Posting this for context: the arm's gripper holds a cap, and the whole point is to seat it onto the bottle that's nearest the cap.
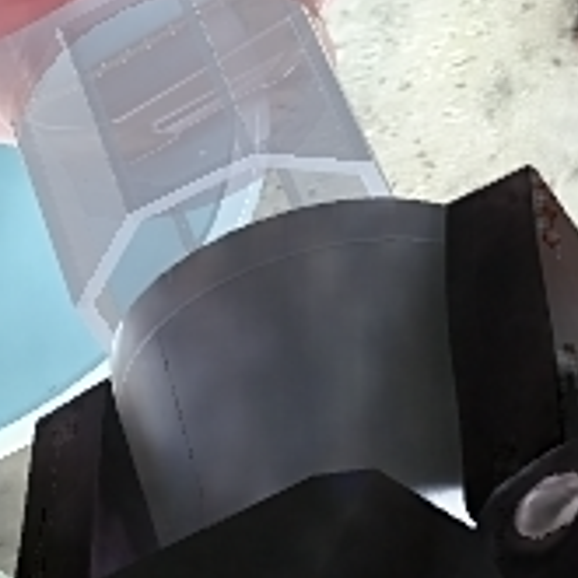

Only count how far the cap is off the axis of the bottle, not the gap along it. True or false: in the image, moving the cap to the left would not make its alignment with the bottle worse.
True
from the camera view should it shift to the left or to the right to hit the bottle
to the left
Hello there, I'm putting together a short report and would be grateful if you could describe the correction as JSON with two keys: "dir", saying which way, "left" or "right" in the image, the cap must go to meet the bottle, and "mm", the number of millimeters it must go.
{"dir": "left", "mm": 3.5}
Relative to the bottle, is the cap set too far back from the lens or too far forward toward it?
Too far back from the lens, 3.4 mm.
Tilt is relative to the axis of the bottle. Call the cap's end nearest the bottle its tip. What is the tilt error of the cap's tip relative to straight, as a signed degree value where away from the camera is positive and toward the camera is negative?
-3°
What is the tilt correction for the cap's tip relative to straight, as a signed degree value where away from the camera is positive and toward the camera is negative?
+3°
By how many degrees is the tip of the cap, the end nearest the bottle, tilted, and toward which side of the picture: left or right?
6° to the right
